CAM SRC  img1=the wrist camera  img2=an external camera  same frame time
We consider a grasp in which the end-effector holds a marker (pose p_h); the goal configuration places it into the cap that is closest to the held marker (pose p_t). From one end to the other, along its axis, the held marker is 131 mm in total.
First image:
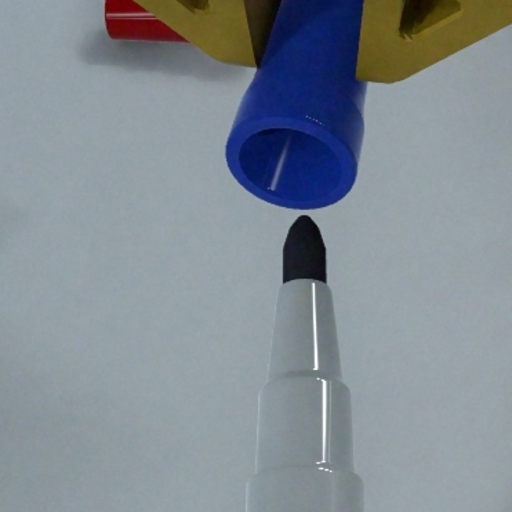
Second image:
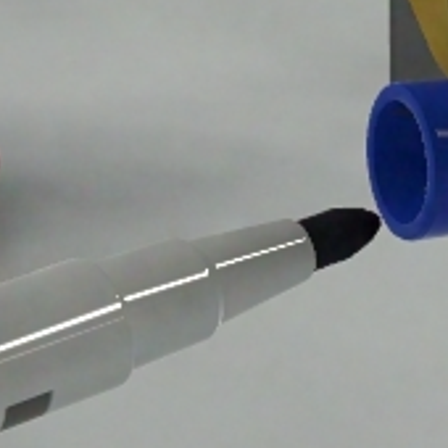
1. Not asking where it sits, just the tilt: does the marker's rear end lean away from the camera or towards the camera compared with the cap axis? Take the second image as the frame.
towards
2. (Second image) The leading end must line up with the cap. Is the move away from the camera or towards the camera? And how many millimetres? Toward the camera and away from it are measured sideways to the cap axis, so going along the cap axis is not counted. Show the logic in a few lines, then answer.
The second image: leading end at (377, 219), cap at (398, 162)
The first image: leading end at (304, 217), cap at (289, 166)
Let g be the gap along the axis, d the offset away from the second image's camera, and s the offset downward in the second image
s ≈ 4.7 mm
In the second image it looks 2.3 mm out along the axis: 0.9 g + 0.43 d = 2.3
In the first image it looks 2.8 mm across the axis (right is positive): -0.85 d + 0.53 s = 2.8
Solving: g = 2.7 mm, d = -0.4 mm
Answer: 0.4 mm away
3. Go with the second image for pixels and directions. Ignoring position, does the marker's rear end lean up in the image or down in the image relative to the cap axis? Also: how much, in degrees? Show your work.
Leading end at (377, 219)
30 mm back along its center line: (88, 325)
If it were straight, that would be at (54, 255)
The difference has a component of 73.0 px down in the image
At about 12.03 px/mm, that's 73.0 / 12.03 = 6.1 mm
Its rear end leans asin(6.1 / 30) = 12° that way, so its leading end points up in the image
Answer: 12° down
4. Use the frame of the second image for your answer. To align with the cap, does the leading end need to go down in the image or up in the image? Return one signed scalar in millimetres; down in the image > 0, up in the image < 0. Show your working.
Leading end at (377, 219), cap at (398, 162)
Gap along the axis ≈ 2.7 mm
Pushed straight in, it lands at (406, 216)
Its miss has a component of 54.8 px down in the image
Scale that way ≈ 11.54 px/mm
Offset = 54.8 / 11.54 = 4.7 mm
Answer: -4.7
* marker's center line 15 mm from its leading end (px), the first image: (304, 348)
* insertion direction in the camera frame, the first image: [0.21, -0.88, 0.43]
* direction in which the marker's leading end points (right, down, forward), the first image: [0.01, -0.95, 0.32]
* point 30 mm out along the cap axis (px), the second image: (76, 195)
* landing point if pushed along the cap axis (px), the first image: (308, 197)
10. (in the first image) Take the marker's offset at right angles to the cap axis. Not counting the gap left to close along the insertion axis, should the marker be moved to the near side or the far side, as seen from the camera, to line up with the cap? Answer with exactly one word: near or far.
near
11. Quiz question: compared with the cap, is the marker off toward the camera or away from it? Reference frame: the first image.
Away from it
